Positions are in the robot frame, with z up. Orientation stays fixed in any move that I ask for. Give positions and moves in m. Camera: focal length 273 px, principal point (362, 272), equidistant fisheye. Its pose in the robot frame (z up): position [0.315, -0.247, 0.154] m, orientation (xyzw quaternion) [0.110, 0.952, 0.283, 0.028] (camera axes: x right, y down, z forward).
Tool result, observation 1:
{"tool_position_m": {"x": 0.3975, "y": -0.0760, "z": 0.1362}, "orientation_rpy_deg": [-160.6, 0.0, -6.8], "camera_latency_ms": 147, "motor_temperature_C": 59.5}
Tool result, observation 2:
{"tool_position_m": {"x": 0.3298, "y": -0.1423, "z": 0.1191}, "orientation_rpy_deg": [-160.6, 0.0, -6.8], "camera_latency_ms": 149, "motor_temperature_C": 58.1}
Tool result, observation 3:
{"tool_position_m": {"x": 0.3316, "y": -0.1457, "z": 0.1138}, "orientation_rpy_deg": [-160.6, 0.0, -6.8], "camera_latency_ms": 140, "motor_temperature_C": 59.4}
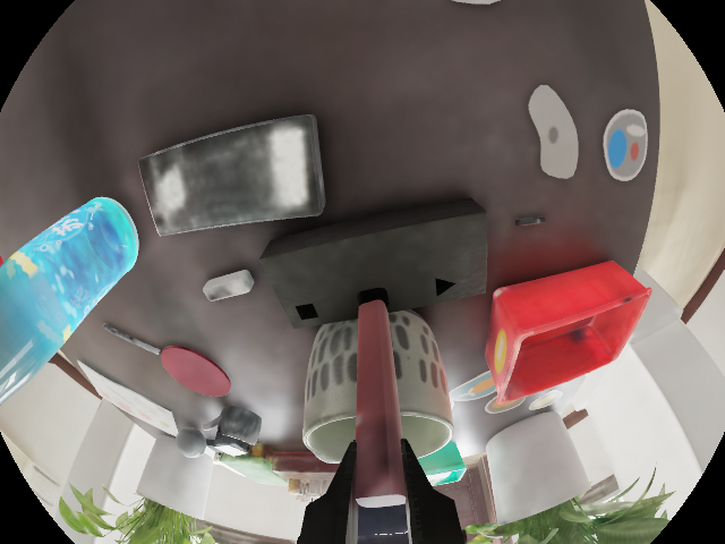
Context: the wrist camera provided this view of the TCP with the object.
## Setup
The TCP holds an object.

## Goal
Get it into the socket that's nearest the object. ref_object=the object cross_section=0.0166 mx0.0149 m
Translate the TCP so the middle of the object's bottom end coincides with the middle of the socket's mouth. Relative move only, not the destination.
{"x": -0.0016, "y": -0.0070, "z": -0.0023}
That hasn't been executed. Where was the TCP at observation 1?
{"x": 0.3975, "y": -0.0760, "z": 0.1362}
